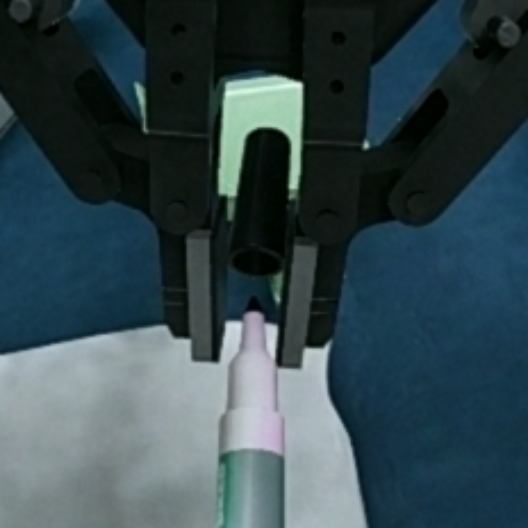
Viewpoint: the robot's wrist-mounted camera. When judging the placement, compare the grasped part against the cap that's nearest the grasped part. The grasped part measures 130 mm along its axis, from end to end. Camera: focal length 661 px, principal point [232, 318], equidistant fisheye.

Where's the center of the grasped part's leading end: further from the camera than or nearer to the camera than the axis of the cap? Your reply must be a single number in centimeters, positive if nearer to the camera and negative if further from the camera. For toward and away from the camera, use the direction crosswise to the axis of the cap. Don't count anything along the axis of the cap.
0.0
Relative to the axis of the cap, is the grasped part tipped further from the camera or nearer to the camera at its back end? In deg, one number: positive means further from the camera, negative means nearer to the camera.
-7
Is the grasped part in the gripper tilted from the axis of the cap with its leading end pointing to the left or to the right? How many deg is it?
4° left
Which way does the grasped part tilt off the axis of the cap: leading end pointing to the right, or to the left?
left
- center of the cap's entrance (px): [256, 263]
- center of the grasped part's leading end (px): [253, 297]
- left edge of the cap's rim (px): [232, 261]
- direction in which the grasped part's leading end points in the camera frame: [0.03, -0.84, 0.55]
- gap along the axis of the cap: 1.1 cm
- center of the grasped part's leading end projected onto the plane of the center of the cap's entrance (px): [257, 262]
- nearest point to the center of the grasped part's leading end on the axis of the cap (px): [252, 298]
